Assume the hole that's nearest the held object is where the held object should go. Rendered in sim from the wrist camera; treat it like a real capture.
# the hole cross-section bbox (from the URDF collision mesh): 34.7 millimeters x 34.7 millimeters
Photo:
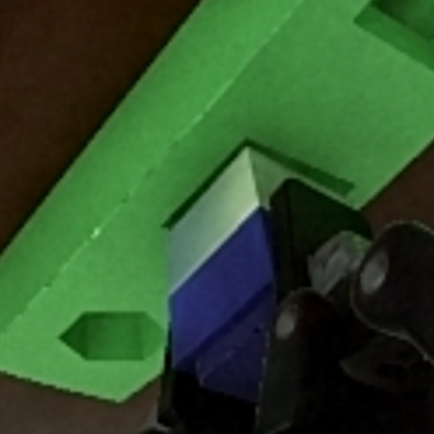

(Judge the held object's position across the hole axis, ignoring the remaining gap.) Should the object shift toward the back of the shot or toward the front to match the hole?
Toward the back

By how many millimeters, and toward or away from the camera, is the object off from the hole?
2.2 mm toward the camera.

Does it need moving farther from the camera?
Yes.

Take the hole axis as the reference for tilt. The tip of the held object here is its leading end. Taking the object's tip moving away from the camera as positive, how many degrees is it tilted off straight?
8.0°
